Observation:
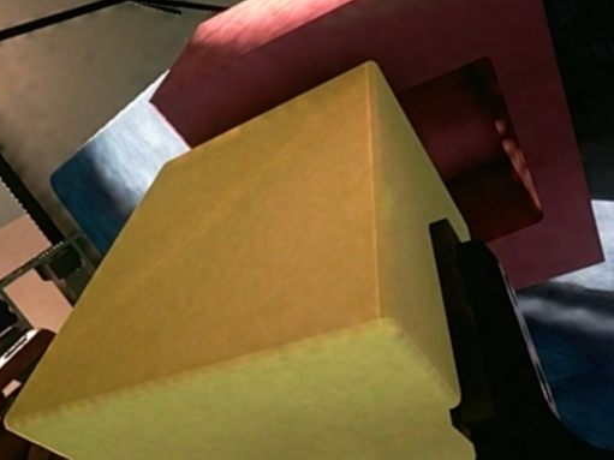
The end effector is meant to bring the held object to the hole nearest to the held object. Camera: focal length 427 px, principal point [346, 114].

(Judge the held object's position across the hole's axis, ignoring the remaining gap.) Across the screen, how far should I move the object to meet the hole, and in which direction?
29 mm to the right
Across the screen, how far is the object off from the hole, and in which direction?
29 mm to the left
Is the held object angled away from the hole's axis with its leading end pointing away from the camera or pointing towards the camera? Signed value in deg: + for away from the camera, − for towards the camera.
0
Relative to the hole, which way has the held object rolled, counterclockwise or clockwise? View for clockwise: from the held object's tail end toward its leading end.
counterclockwise
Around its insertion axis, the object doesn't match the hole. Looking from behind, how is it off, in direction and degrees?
Counter-clockwise by 2°
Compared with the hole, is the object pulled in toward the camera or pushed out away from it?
Pulled in
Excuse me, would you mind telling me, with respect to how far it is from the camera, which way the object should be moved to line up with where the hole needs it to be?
Farther from the camera
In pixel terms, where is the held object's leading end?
[321, 198]
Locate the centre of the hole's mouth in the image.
[410, 193]
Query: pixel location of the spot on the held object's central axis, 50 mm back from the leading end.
[308, 358]
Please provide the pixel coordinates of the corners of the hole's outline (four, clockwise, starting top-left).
[251, 156], [488, 52], [546, 224], [357, 289]
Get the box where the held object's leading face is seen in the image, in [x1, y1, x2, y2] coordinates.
[155, 56, 470, 293]
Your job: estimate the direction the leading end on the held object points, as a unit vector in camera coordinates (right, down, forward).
[0.01, -0.54, 0.84]
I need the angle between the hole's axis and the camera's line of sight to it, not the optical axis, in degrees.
44°
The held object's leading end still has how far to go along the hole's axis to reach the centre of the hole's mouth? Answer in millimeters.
2 mm
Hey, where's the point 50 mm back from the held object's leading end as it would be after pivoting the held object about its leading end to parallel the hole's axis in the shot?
[320, 357]
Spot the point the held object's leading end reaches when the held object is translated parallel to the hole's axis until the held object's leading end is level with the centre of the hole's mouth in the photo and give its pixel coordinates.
[321, 193]
